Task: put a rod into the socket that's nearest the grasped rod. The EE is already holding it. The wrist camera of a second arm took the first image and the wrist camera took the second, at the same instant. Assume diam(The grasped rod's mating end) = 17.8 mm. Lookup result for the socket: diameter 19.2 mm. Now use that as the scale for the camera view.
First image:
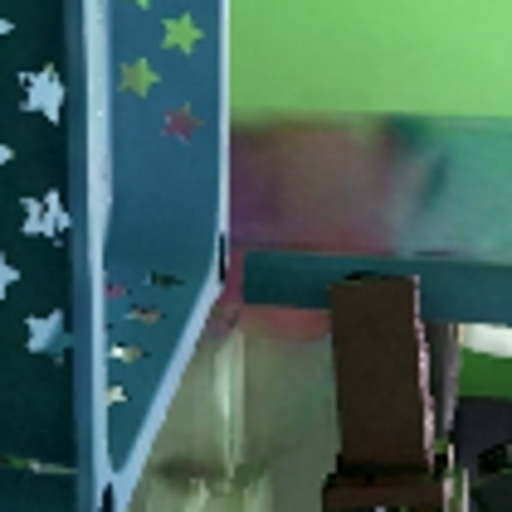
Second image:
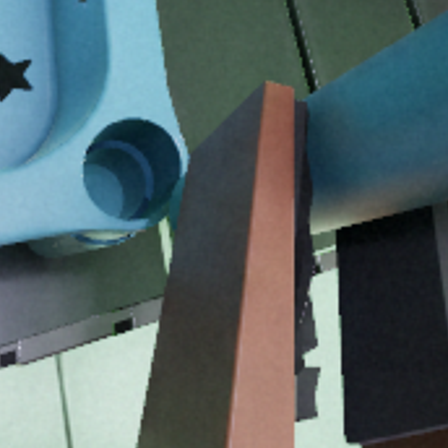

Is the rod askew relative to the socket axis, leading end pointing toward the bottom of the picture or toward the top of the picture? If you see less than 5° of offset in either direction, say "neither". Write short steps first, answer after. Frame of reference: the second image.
Leading end at (210, 210)
50 mm back along its center line: (349, 150)
If it were straight, that would be at (345, 147)
The difference has a component of 4.3 px toward the bottom of the picture
At about 7.24 px/mm, that's 4.3 / 7.24 = 0.6 mm
Its tail end leans asin(0.6 / 50) = 1° that way, so its leading end points toward the top of the picture
Final answer: neither

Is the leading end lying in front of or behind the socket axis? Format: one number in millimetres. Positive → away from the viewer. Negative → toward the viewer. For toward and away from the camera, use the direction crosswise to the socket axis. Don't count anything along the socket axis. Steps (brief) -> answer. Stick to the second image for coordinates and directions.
The second image: leading end at (210, 210), socket at (134, 167)
The first image: leading end at (242, 276), socket at (222, 258)
Let g be the gap along the axis, d the offset away from the second image's camera, and s the offset downward in the second image
s ≈ 14.4 mm
In the second image it looks 7.1 mm out along the axis: 0.35 g + 0.93 d - 0.13 s = 7.1
In the first image it looks 7.0 mm out along the axis: 0.99 g + 0.11 d + 0.09 s = 7.0
Solving: g = 4.9 mm, d = 7.8 mm
Final answer: 7.8
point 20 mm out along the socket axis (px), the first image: (286, 262)
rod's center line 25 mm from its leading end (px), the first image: (320, 282)
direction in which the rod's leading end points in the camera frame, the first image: [-0.99, -0.07, 0.15]
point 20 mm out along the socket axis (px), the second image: (169, 141)
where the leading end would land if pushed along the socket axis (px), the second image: (200, 214)
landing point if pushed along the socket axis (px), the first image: (227, 275)

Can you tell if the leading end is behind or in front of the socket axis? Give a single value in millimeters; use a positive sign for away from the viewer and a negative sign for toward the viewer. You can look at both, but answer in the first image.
15.5

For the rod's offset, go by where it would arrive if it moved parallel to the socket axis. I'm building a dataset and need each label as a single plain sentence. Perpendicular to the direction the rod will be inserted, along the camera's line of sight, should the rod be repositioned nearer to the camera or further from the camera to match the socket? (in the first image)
It should be repositioned nearer to the camera.
